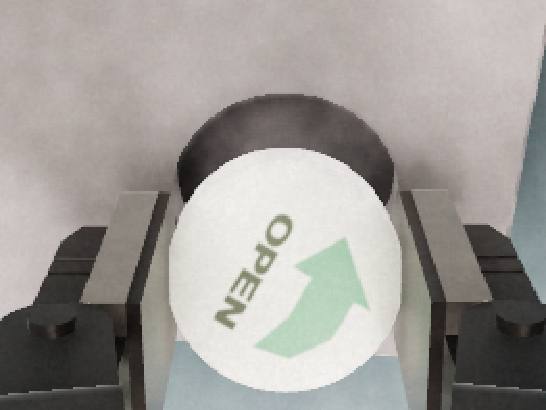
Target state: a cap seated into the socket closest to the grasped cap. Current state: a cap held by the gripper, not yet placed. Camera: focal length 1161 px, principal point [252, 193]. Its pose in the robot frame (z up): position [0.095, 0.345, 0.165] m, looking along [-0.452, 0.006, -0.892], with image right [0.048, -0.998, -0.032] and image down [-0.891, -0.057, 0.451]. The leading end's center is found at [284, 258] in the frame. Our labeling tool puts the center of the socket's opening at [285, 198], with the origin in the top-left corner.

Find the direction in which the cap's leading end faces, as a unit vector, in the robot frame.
[-0.32, -0.01, -0.95]
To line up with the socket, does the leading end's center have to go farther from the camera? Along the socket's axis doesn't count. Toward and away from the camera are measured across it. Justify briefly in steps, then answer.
Leading end at [284, 258], socket at [285, 198]
Gap along the axis ≈ 7.0 mm
Pushed straight in, it lands at [284, 235]
Its miss has a component of 37.0 px farther from the camera
Scale that way ≈ 5.98 px/mm
Offset = 37.0 / 5.98 = 6.2 mm
=> No
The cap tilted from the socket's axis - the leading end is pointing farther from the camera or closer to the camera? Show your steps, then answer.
If it were straight, the cap would be seen about 30° from end-on
It's seen about 11° from end-on
Its back end leans 30 - 11 = 19° closer to the camera, so its leading end points farther from the camera
=> Farther
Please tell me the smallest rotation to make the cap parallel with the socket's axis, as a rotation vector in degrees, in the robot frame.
[0, -19, 0]
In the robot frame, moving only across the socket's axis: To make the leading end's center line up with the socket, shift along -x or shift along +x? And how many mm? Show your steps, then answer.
Move right ≈ 0.0 mm, along [0.05, -1.00, 0.00]
Move farther from the camera ≈ -6.2 mm, along [-1.00, -0.05, 0.00]
x: 0.0 × 0.05 + -6.2 × -1.0 = 6.2 mm
=> +x, 6.2 mm
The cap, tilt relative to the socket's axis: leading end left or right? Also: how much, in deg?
0°
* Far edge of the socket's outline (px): [283, 294]
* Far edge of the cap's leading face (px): [283, 367]
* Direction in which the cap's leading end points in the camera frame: [0.02, -0.14, 0.99]
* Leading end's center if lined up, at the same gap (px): [284, 220]
